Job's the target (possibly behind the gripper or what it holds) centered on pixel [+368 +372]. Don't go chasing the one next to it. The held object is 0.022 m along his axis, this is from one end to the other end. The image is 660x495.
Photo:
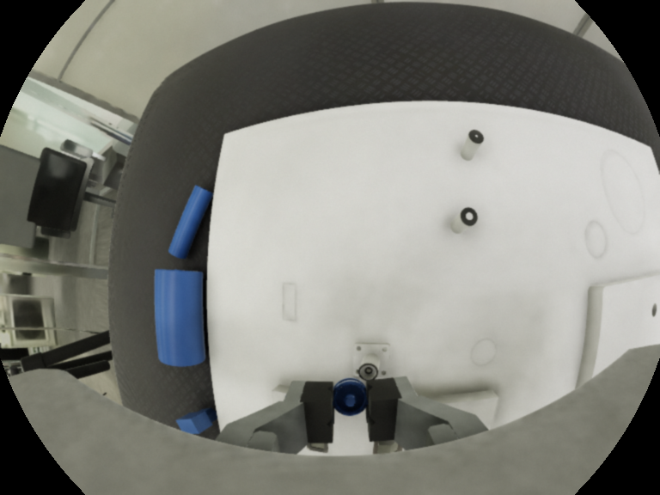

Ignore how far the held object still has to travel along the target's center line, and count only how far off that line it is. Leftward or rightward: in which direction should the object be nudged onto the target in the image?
Rightward

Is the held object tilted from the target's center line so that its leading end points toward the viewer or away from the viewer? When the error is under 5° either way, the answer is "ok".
away

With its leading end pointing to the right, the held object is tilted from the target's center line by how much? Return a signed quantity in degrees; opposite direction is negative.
-4

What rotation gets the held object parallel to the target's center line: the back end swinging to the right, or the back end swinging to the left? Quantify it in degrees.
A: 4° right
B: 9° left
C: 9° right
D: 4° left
D

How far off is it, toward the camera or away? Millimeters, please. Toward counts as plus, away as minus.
-10 mm

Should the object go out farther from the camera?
No

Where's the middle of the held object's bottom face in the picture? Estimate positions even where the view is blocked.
(349, 394)

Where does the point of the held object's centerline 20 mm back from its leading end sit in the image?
(350, 400)

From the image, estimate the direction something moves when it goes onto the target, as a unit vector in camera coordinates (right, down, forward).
[0.25, 0.12, 0.96]

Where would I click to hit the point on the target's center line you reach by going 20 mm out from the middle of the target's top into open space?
(361, 393)

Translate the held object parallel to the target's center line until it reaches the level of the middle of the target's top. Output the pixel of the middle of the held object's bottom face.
(351, 389)
